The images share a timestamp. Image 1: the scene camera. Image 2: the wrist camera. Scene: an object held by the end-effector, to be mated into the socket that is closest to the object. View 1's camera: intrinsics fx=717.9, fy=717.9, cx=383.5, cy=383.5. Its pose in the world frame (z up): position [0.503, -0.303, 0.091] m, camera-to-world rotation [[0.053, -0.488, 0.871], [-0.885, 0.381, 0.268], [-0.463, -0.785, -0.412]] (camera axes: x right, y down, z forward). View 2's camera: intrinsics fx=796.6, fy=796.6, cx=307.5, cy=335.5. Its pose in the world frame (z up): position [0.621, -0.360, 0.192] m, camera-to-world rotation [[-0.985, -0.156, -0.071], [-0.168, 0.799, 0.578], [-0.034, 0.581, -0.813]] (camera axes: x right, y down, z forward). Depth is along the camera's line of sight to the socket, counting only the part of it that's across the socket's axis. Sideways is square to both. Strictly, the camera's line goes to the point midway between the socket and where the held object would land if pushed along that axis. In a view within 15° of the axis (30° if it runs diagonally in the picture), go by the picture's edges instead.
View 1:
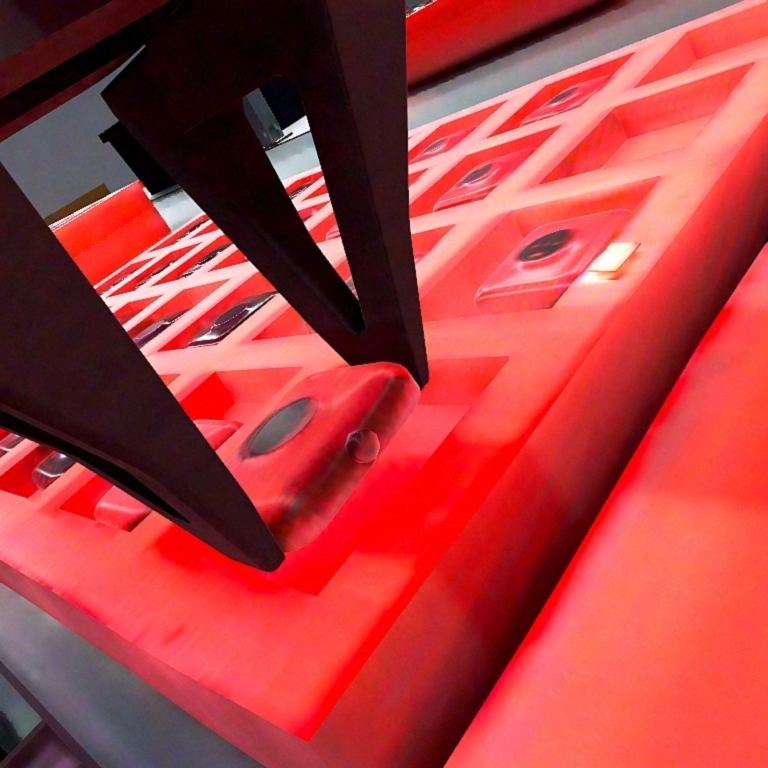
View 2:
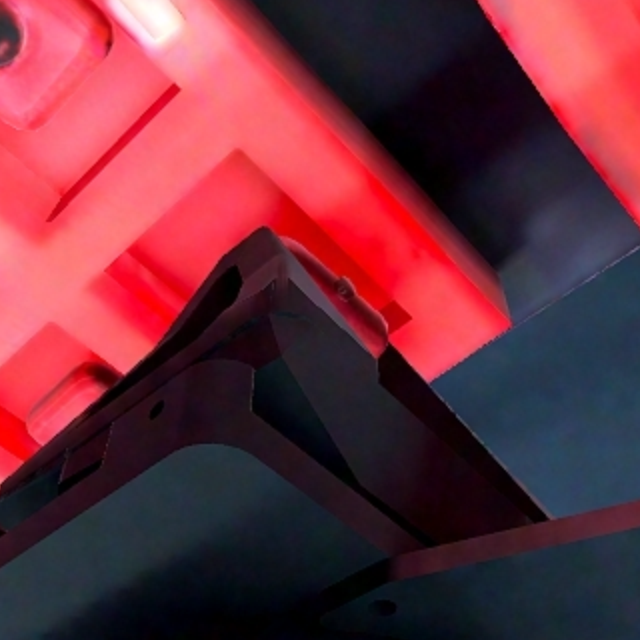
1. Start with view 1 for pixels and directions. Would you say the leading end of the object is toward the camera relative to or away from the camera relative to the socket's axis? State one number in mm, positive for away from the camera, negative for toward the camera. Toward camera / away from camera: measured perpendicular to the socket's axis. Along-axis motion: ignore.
-7
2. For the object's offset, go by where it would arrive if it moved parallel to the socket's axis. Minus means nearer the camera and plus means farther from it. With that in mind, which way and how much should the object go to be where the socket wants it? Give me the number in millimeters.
+7 mm
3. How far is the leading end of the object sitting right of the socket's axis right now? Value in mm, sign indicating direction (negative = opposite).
-5
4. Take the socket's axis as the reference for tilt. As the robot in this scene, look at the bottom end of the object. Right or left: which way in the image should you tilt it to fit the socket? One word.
left
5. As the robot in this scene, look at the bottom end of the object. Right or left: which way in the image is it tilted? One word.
right
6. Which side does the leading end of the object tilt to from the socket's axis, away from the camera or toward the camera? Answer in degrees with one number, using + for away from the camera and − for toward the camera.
-2.1
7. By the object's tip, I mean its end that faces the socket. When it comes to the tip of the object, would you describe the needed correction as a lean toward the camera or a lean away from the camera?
Away
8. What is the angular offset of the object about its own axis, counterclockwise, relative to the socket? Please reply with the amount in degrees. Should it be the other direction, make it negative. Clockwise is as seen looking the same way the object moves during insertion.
1.0
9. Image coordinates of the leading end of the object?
(317, 465)
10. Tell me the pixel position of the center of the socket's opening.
(342, 452)
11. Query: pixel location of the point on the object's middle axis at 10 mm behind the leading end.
(286, 427)
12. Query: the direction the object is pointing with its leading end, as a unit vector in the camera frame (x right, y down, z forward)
[0.54, 0.74, 0.39]
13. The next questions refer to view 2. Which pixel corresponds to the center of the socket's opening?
(260, 294)
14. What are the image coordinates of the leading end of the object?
(290, 315)
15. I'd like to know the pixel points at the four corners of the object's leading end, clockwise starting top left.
(181, 303), (279, 222), (398, 326), (300, 392)
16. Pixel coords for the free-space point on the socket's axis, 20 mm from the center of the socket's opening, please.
(253, 341)
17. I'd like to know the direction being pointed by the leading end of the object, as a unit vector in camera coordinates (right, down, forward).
[0.05, -0.65, 0.76]
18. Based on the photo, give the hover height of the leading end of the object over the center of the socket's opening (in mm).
4
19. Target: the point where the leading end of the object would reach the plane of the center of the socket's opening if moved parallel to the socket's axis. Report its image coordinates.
(291, 306)
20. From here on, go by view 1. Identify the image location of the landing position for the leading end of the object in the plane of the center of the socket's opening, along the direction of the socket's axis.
(328, 481)
